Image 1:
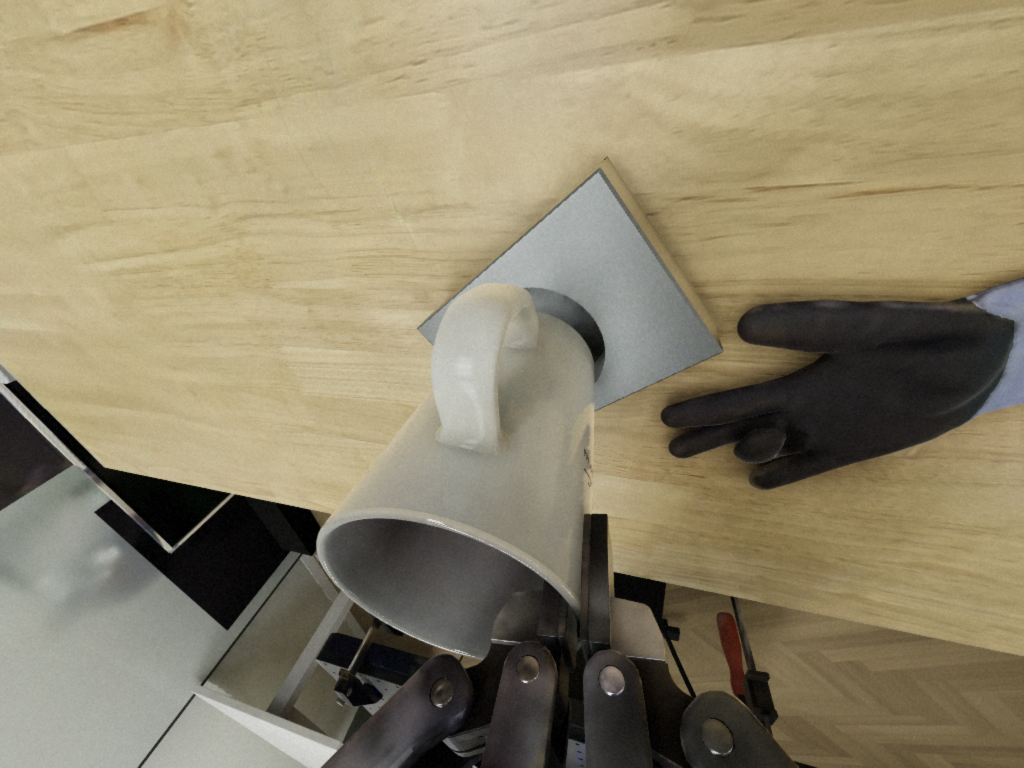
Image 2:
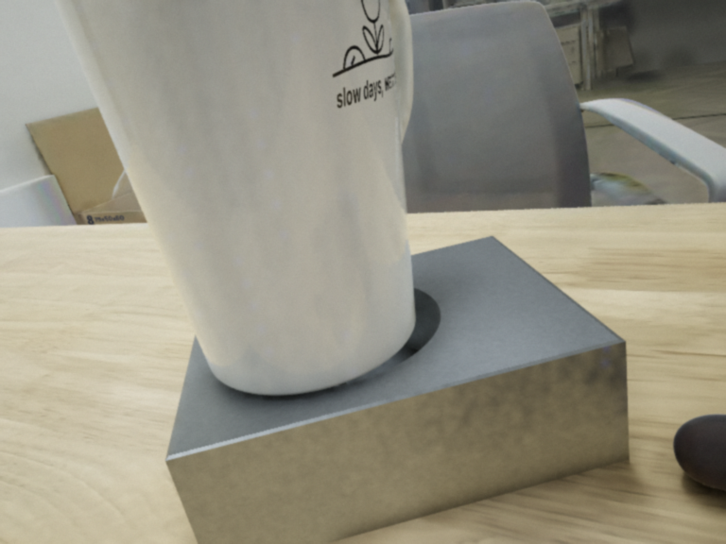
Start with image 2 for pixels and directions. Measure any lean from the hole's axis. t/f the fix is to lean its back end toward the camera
false

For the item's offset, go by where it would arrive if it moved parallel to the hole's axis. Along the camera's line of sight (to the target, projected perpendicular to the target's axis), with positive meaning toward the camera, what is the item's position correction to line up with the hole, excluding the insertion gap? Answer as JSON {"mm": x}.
{"mm": -4.9}

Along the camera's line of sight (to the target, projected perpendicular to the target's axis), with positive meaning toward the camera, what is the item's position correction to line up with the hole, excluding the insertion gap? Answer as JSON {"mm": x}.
{"mm": -4.9}

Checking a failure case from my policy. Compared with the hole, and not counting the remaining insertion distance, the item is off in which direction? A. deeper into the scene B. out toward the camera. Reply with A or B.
B

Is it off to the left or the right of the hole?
left

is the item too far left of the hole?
yes

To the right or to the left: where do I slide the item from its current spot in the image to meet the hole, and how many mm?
To the right, 7.1 mm
